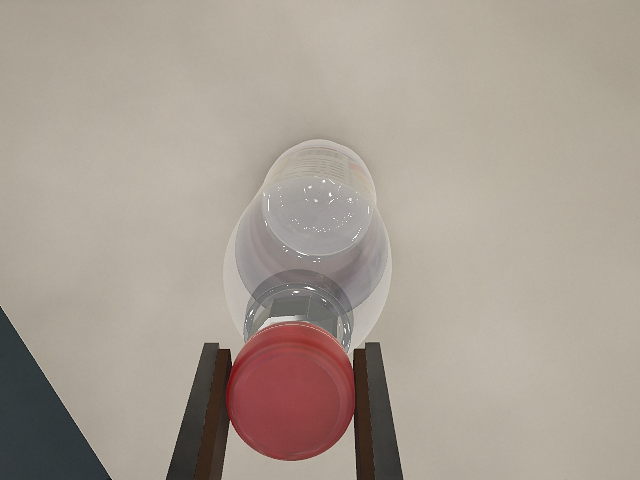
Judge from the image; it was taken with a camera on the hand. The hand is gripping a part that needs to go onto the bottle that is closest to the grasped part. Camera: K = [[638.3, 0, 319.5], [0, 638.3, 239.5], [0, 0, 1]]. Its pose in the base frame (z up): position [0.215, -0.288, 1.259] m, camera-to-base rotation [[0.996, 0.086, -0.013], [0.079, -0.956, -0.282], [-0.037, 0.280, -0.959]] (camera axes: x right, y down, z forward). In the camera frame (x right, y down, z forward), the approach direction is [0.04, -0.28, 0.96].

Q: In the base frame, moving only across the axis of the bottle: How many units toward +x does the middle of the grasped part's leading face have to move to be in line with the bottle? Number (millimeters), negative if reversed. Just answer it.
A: -1
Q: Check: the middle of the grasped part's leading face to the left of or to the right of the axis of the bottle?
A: right
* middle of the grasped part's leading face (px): (293, 377)
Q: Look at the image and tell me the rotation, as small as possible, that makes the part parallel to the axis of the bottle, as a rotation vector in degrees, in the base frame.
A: [9, -1, 0]
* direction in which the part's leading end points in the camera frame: [0.00, -0.14, 0.99]
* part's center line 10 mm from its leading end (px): (291, 391)
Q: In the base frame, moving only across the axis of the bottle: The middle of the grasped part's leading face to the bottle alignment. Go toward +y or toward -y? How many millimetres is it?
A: 3 mm +y
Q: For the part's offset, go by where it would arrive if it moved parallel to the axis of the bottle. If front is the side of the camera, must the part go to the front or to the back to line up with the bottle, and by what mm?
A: To the front, 3 mm.
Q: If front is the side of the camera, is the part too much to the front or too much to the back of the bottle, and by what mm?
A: Too much to the back, 3 mm.
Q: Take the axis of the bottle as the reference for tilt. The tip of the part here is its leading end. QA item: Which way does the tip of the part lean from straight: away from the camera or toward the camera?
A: The tip leans 9° away from the camera.
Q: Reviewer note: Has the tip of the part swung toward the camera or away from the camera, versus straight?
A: The tip has swung 9° away from the camera.
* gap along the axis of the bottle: 5 mm
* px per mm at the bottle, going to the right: 3.7
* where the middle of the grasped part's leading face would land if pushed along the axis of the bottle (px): (294, 369)
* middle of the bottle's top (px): (293, 358)
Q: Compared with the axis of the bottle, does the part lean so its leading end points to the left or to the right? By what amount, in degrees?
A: 1° left
